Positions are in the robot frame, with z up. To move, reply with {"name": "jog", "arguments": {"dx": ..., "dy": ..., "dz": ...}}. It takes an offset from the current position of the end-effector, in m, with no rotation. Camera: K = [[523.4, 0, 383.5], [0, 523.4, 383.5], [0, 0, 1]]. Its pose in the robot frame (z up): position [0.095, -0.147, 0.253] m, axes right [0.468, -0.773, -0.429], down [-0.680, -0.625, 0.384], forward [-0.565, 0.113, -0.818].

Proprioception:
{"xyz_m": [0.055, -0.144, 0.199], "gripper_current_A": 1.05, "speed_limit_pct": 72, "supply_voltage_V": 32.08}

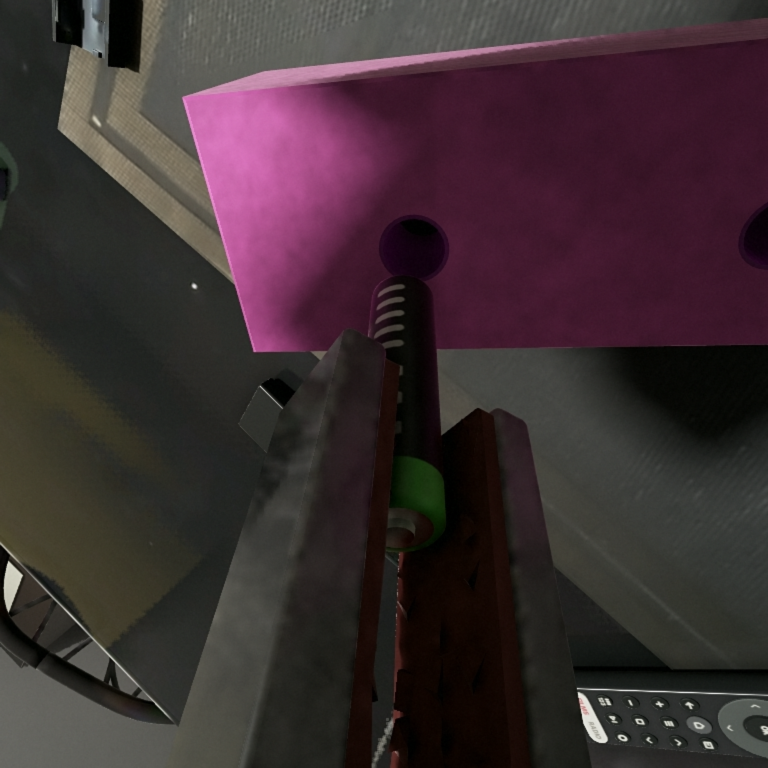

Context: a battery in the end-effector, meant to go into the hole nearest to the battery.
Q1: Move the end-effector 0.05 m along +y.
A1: {"name": "jog", "arguments": {"dx": 0.000, "dy": 0.050, "dz": 0.000}}
